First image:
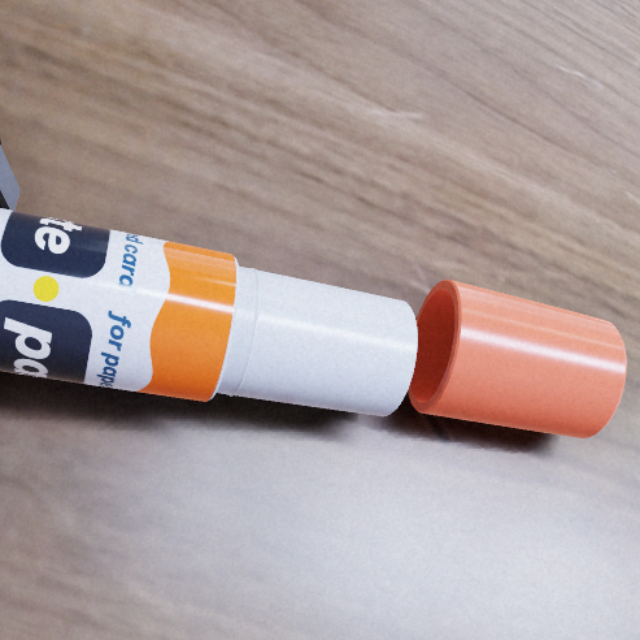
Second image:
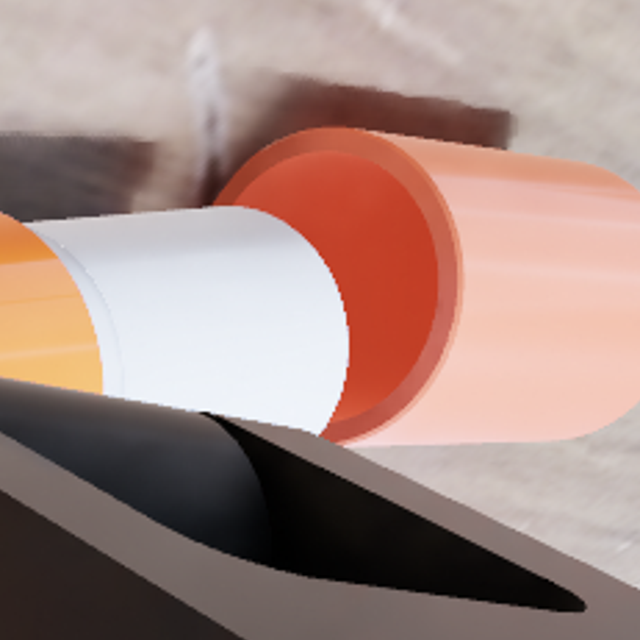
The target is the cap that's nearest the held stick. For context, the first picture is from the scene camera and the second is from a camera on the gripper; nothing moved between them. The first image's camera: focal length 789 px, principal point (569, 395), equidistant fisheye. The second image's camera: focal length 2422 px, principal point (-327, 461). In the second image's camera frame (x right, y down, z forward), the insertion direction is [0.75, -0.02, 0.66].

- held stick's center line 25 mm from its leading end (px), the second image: (26, 371)
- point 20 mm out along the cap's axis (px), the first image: (327, 323)
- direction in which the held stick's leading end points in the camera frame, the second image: [0.73, -0.12, 0.67]
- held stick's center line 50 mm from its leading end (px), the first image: (108, 308)
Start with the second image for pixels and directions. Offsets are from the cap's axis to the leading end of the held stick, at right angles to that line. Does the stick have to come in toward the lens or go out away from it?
in
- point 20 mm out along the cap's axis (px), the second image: (159, 278)
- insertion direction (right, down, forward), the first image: [0.84, 0.16, 0.51]
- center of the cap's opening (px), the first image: (430, 345)
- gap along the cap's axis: 8 mm
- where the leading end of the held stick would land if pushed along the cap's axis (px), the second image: (291, 342)
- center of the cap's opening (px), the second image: (317, 287)
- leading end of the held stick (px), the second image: (232, 340)
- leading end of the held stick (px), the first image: (391, 358)
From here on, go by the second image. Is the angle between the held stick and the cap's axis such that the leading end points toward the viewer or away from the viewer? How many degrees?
away, 2°
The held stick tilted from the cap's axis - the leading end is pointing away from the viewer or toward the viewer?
away
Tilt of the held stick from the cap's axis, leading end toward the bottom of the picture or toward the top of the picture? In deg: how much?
up, 6°
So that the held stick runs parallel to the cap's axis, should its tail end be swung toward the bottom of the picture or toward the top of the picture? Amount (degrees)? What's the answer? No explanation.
up, 6°
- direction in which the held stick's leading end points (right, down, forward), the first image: [0.79, 0.14, 0.60]
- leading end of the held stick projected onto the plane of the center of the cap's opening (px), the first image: (432, 366)
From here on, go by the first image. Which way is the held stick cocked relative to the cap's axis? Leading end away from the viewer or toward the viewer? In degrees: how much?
away, 6°
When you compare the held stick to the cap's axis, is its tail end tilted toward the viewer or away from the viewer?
toward
